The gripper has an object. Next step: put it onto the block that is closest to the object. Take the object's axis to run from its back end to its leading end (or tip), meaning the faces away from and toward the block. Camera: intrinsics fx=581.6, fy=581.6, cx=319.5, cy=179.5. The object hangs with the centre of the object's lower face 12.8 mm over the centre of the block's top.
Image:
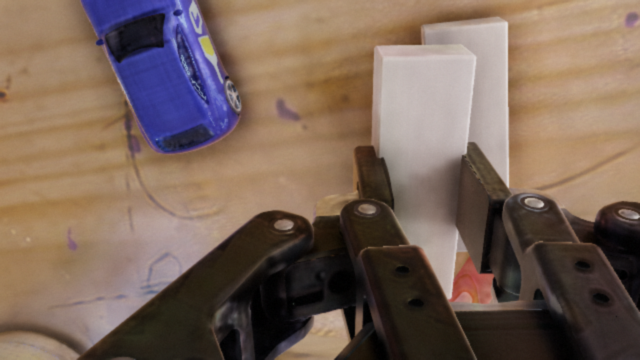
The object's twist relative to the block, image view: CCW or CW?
CW
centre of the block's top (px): [468, 146]
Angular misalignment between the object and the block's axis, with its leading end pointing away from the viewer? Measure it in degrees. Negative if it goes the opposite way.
-6
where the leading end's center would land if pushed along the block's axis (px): [409, 156]
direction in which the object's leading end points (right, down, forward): [-0.03, -0.41, 0.91]
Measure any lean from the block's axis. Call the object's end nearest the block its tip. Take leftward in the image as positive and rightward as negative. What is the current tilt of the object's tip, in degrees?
7°
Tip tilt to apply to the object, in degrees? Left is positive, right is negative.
-7°
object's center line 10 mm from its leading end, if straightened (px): [411, 181]
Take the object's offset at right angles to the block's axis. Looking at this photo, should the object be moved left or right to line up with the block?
It should be moved right.
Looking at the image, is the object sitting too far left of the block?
Yes
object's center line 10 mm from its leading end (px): [416, 183]
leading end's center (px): [410, 169]
